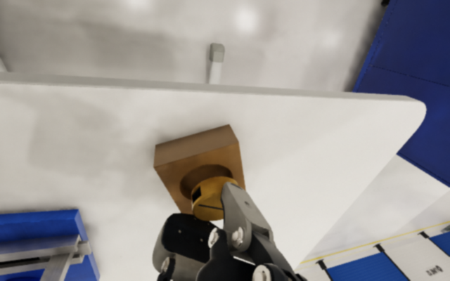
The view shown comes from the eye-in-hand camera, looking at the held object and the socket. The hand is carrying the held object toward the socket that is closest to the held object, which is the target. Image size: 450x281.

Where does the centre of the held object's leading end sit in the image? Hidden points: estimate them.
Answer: [215, 191]

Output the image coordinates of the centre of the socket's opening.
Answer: [207, 184]

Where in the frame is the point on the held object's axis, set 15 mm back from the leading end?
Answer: [218, 207]

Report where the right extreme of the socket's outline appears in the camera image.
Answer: [233, 177]

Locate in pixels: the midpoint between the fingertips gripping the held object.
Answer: [219, 197]

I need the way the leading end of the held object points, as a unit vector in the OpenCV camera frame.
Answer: [-0.21, -0.63, 0.75]

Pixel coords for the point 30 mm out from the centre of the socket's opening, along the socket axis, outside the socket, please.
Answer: [214, 216]

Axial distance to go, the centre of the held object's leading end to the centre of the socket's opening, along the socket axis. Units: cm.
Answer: 0.6 cm

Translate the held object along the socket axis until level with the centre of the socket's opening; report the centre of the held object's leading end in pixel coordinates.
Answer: [213, 185]

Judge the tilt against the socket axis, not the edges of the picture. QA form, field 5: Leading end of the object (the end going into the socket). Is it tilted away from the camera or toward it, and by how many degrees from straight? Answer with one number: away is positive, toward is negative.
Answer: -3°

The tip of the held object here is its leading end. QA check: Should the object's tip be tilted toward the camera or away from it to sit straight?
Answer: The tip should be tilted 3° away from the camera.

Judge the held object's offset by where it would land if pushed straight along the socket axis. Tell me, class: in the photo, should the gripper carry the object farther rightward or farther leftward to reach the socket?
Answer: It should carry it farther leftward.

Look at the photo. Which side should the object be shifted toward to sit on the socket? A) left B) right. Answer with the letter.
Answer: A

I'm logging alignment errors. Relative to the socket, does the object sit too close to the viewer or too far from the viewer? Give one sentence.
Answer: It sits too far from the viewer.

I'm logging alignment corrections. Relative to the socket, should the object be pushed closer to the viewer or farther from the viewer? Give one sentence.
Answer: It should be pushed closer to the viewer.
